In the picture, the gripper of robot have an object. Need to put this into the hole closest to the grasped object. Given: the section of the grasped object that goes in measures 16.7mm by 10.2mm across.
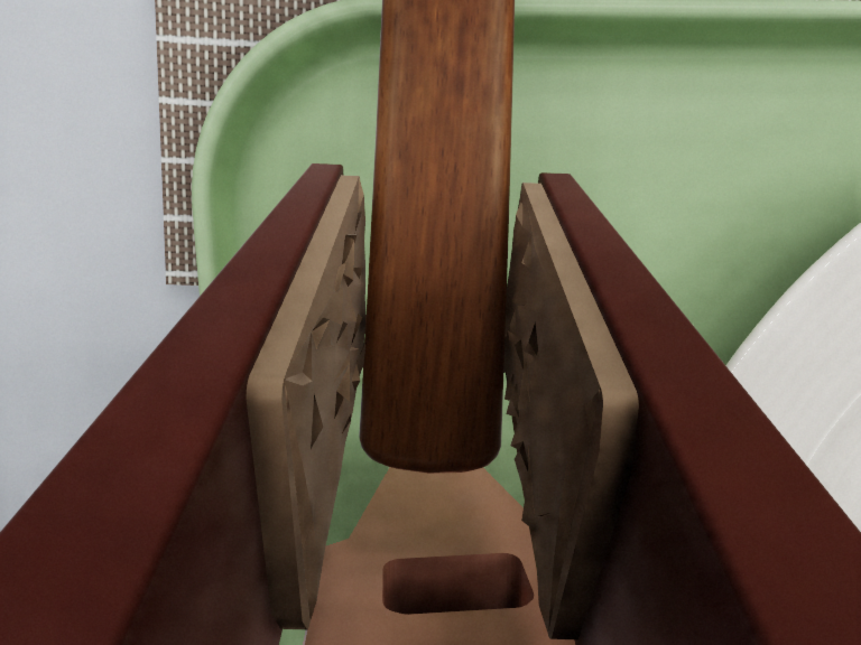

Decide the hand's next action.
Swing the object's tail end 3° left and 5° towards the camera, pivoting on its leading end. Turn it 4° counterclockwise, as seen from its tail end. Move the object 2.9 mm right. Then push it straight in.
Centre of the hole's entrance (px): (455, 581)
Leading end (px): (430, 465)
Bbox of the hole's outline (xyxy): [381, 552, 538, 616]
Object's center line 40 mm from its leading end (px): (442, 131)
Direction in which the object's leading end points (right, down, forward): [-0.04, 1.00, 0.08]
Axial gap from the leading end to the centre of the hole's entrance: 15.6 mm
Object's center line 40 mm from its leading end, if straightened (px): (422, 125)
